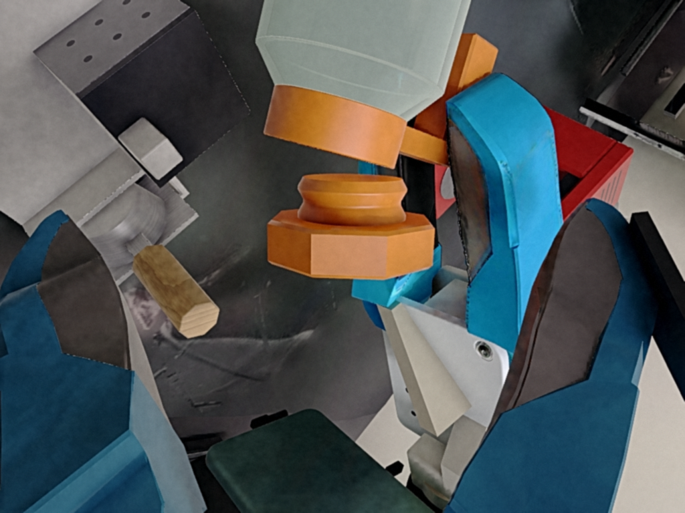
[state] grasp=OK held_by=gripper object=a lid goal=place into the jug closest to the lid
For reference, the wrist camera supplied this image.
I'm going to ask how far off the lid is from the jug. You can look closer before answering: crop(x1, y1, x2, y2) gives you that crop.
crop(240, 120, 550, 430)
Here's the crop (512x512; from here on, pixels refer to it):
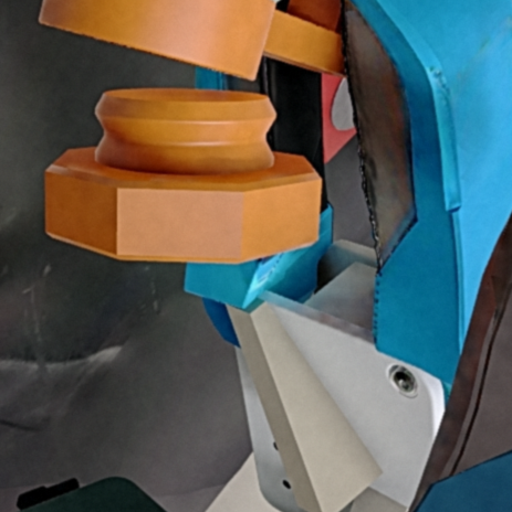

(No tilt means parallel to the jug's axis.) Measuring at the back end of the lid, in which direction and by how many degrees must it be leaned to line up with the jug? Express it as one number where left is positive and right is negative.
+14°

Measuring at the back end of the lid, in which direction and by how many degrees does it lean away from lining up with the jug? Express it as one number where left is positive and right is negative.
-14°

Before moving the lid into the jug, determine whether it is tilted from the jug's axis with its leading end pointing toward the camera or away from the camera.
Toward

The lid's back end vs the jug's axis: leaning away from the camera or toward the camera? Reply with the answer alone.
Away
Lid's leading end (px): (185, 94)
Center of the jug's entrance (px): (147, 51)
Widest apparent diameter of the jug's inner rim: 175 px
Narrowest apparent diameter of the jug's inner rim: 1 px
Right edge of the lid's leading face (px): (272, 96)
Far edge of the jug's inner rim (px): (149, 52)
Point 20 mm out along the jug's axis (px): (119, 158)
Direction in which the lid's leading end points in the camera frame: [0.02, -0.97, -0.23]
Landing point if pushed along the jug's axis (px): (194, 64)
